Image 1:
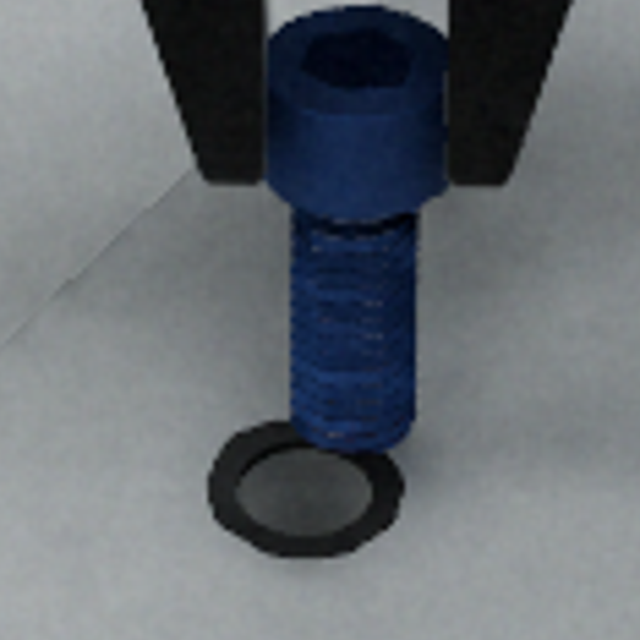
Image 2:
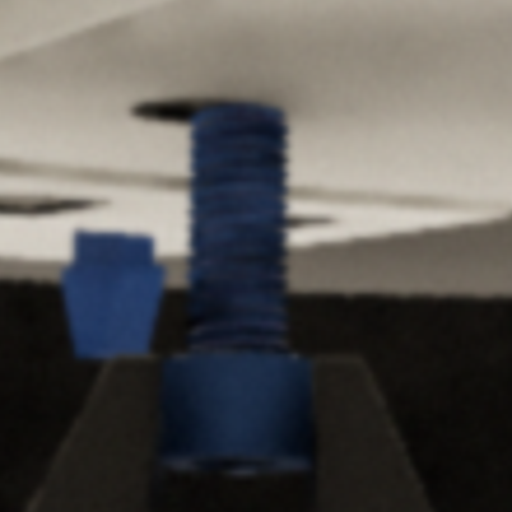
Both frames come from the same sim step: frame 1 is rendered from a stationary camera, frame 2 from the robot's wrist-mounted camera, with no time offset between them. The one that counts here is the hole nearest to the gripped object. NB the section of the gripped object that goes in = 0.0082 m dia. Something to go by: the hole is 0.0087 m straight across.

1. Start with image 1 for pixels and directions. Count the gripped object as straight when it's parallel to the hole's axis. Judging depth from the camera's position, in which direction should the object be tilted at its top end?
Toward the camera's position

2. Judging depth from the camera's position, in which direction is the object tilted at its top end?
Away from the camera's position

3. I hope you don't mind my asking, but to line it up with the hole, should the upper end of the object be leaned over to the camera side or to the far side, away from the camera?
Camera side

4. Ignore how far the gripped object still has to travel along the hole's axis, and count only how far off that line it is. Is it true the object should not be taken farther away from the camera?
Yes

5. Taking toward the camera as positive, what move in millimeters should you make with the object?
4.8 mm

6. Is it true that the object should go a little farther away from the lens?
No

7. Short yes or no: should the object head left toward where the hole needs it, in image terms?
Yes

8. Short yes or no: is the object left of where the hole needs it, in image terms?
No
